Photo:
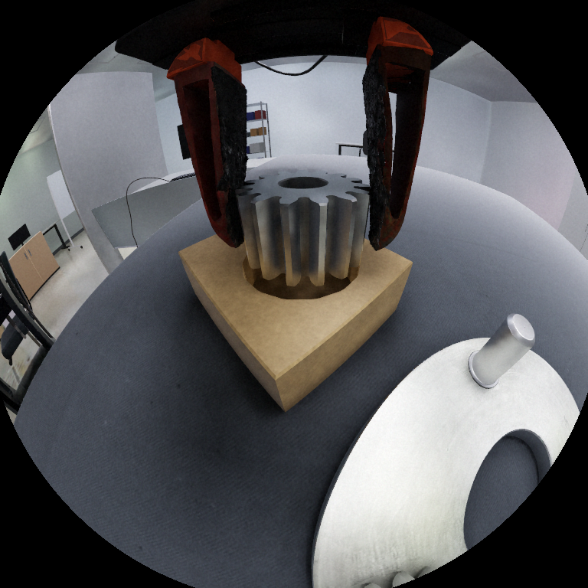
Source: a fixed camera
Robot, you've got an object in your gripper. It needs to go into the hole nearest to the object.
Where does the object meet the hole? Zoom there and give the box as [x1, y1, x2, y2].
[190, 130, 430, 370]
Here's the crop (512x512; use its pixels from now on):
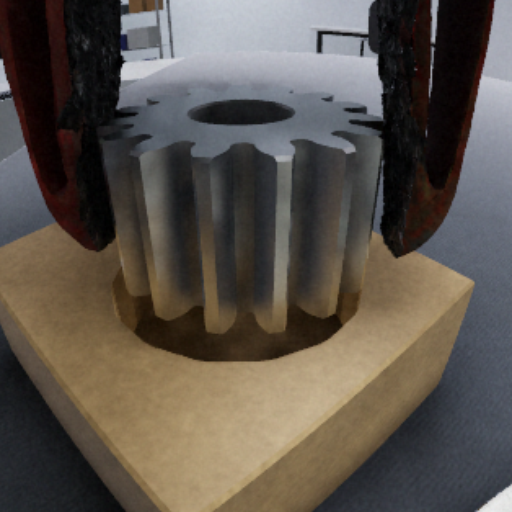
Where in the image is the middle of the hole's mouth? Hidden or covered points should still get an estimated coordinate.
(236, 274)
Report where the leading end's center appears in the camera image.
(244, 254)
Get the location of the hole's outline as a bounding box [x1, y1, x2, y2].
[111, 218, 362, 361]
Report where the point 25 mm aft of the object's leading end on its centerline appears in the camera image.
(241, 112)
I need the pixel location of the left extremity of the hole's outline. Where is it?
(113, 278)
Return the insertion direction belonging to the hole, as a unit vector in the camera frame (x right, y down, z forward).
[0.05, 0.73, 0.68]
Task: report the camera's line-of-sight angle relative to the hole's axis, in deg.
57°
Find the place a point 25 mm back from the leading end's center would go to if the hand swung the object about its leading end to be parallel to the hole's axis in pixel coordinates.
(240, 112)
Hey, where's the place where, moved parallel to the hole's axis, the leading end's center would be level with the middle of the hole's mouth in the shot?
(244, 264)
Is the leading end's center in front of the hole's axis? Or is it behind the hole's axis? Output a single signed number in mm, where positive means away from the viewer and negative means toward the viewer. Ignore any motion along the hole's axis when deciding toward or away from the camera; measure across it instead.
2.9
